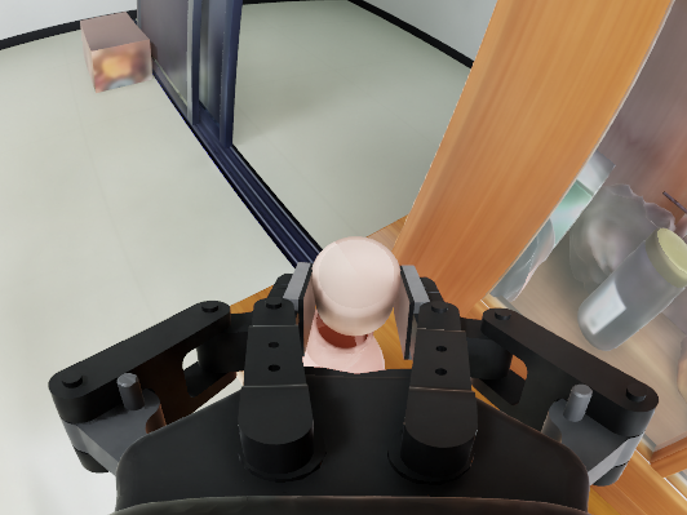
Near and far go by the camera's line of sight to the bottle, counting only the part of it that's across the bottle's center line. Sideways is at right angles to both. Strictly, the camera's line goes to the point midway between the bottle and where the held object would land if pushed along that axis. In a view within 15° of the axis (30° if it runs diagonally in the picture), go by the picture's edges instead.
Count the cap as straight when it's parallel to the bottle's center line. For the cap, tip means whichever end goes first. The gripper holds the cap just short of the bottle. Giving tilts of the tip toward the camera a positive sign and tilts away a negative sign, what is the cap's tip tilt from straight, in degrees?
-15°

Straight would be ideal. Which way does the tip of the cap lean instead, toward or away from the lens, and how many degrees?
Away from the lens, 15°

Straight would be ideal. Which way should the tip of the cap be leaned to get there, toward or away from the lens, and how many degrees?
Toward the lens, 15°

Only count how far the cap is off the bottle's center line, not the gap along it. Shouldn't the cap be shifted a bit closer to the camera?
Yes

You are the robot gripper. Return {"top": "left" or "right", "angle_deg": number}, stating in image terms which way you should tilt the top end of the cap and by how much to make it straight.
{"top": "right", "angle_deg": 7}
